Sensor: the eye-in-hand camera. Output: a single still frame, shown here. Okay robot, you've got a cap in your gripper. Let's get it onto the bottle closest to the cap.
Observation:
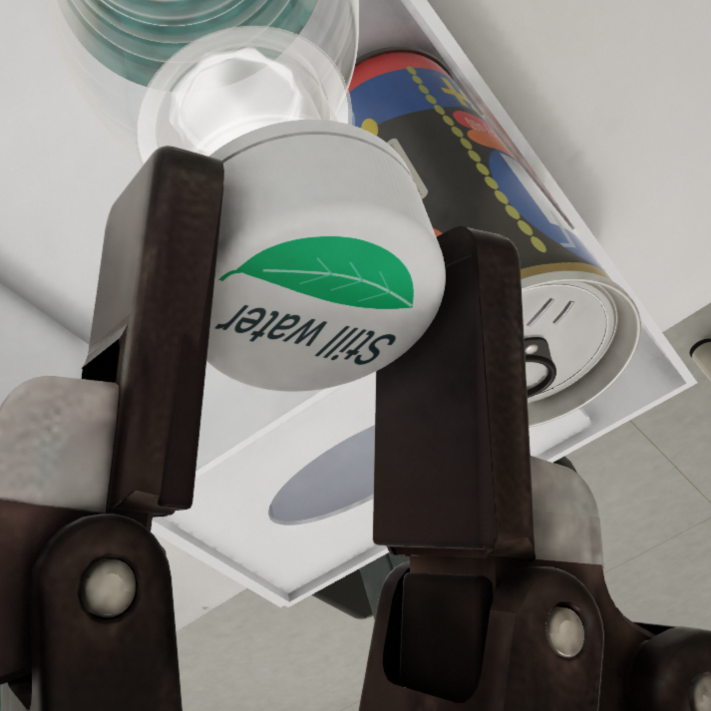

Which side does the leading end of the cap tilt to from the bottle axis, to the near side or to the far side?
near side
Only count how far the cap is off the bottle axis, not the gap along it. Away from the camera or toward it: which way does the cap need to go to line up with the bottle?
toward
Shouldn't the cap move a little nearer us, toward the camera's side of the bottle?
Yes
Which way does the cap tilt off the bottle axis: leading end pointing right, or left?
right
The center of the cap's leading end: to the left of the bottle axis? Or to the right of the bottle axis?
right
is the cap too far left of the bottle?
no
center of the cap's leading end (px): [292, 224]
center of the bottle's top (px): [265, 195]
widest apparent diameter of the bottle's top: 195 px
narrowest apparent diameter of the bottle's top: 159 px
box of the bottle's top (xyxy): [169, 108, 360, 271]
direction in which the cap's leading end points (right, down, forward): [-0.10, -0.66, 0.74]
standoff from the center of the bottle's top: 2.6 mm
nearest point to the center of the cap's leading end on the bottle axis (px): [268, 206]
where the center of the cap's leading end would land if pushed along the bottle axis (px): [288, 213]
